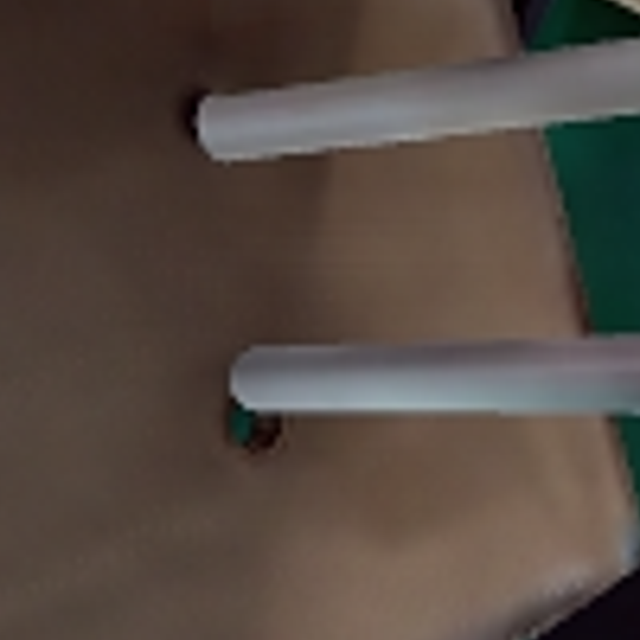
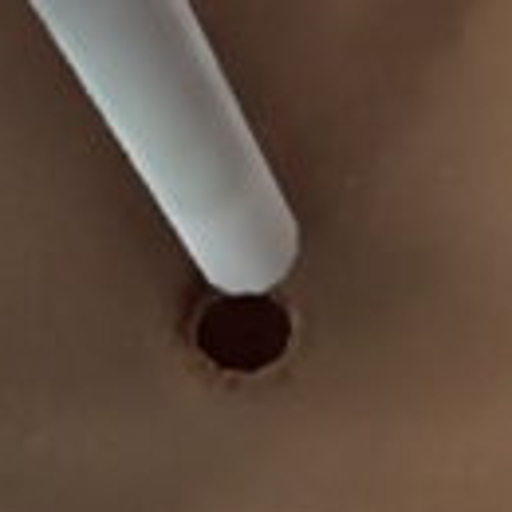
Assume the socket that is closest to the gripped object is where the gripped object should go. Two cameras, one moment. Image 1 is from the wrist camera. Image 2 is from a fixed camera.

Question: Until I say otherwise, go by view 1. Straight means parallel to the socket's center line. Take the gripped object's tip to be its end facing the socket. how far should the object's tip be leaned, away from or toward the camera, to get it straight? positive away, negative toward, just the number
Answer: -7°
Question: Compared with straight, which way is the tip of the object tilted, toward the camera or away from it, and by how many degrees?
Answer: Away from the camera, 7°
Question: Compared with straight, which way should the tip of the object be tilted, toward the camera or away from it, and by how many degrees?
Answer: Toward the camera, 7°
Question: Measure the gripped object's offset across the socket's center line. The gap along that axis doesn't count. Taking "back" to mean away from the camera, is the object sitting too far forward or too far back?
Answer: too far forward
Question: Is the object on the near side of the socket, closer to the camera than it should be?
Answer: Yes
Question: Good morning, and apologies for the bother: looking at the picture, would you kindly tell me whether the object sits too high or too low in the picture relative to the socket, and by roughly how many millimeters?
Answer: Too high, by 3.3 mm
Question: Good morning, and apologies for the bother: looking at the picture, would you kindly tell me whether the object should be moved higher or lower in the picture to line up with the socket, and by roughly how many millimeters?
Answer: Lower, by 3.3 mm
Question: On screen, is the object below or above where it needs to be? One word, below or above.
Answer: above
